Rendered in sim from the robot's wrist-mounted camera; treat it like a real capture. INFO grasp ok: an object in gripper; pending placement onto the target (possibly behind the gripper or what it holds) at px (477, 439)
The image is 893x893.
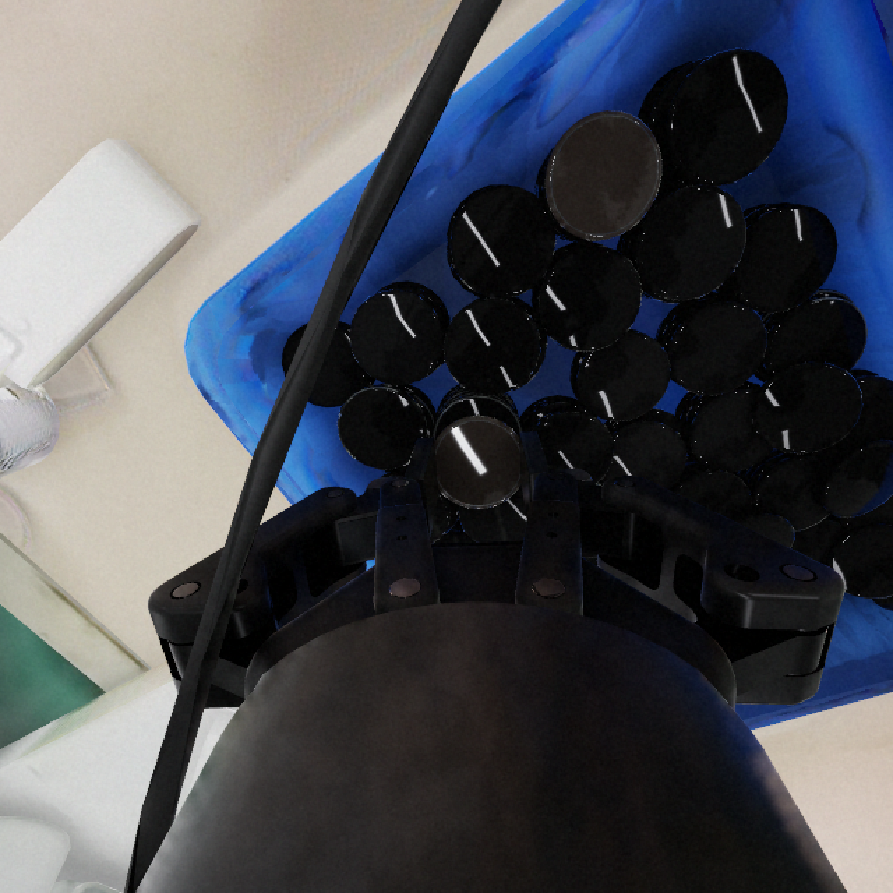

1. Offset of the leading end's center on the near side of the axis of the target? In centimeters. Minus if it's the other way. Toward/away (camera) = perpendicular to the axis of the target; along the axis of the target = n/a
-0.56

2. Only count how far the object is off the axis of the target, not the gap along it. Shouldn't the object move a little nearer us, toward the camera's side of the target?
Yes

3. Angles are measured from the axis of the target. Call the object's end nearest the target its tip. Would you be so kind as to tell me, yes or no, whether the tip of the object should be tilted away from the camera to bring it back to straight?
No

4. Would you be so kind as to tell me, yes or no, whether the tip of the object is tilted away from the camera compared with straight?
Yes
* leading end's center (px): [477, 462]
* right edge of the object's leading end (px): [525, 460]
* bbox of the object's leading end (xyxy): [431, 415, 524, 506]
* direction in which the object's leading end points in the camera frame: [0.06, -0.20, 0.98]
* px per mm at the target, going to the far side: 2.3
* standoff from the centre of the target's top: 0.98 cm
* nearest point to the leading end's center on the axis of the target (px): [477, 448]
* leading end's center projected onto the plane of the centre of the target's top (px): [477, 452]
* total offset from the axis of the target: 0.56 cm
